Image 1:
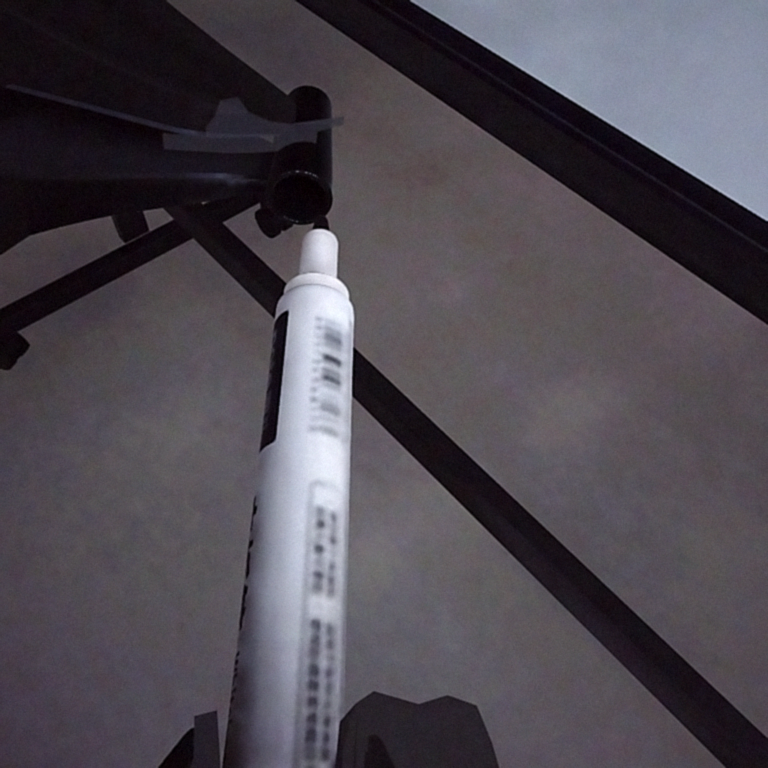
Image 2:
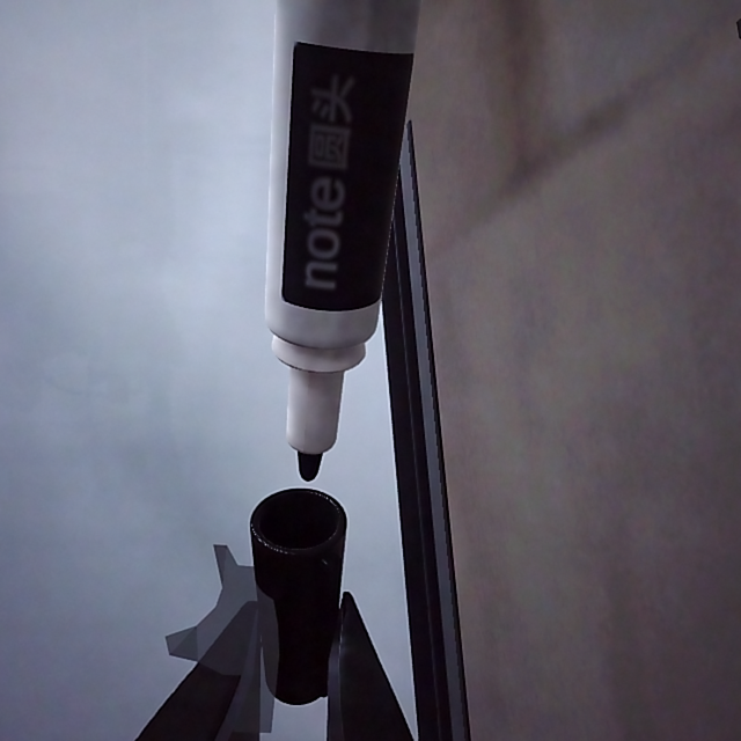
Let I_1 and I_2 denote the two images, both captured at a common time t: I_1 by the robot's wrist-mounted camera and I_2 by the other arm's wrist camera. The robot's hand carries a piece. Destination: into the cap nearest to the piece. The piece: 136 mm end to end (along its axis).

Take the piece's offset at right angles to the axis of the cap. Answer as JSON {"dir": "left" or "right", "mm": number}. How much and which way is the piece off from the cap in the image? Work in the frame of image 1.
{"dir": "right", "mm": 5}
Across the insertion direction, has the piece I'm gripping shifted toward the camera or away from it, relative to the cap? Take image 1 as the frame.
It has shifted away from the camera.
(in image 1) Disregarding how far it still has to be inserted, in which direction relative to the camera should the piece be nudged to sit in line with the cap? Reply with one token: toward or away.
toward
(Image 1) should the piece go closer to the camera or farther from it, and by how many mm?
closer to the camera, 2 mm
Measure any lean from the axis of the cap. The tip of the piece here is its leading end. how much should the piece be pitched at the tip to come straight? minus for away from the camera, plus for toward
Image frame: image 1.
-3°
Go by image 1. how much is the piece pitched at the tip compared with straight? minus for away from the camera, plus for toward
+3°
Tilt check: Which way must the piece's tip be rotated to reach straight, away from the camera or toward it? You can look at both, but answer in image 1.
The tip must be rotated 3° away from the camera.
